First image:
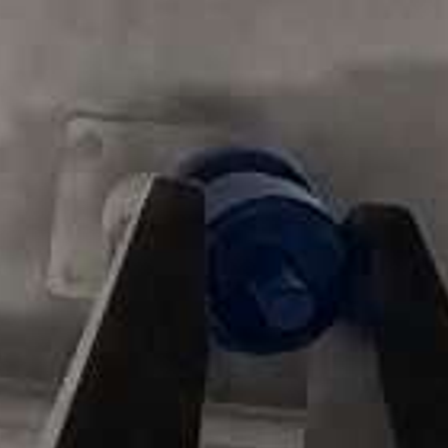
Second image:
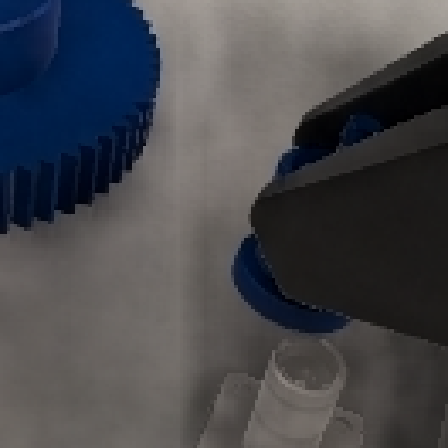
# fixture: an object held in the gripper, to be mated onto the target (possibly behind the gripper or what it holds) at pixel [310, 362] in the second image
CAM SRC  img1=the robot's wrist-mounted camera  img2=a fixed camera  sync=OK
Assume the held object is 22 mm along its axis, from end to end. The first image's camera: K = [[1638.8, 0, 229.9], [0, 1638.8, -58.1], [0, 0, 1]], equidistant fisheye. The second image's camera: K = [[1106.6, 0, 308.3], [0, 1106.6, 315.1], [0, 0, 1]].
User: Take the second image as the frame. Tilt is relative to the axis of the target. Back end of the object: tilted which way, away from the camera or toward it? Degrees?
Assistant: Away from the camera, 7°
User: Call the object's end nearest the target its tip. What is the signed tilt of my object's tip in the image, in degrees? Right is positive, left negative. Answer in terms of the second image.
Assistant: -4°
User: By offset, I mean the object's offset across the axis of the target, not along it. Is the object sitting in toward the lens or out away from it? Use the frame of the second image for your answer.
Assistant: out
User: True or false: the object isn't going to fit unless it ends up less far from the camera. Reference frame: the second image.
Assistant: True
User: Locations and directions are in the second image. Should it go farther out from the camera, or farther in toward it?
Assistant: Farther in toward the camera, 6.1 mm.
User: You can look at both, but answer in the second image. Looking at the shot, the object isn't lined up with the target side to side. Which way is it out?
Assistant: Left
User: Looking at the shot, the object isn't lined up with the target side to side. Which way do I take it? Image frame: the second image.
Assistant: Right
